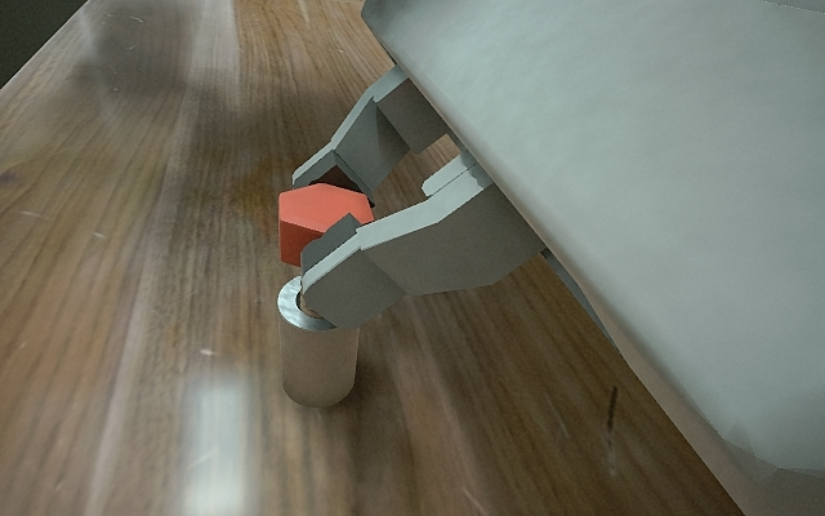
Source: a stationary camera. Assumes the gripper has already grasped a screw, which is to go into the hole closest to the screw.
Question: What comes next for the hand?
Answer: Tilt the screw's rear end 4° to the near side, pivoting on its bottom. Move the screw 6.3 mm to the far side. Then slide it straight in.
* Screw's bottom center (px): [321, 307]
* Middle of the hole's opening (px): [320, 299]
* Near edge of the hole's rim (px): [319, 317]
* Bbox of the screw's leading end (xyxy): [300, 293, 342, 321]
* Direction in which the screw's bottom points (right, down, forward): [-0.15, 0.81, 0.57]
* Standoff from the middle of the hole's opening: 3.0 mm
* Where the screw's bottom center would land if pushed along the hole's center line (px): [321, 314]
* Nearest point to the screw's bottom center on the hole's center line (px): [320, 292]
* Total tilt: 4°
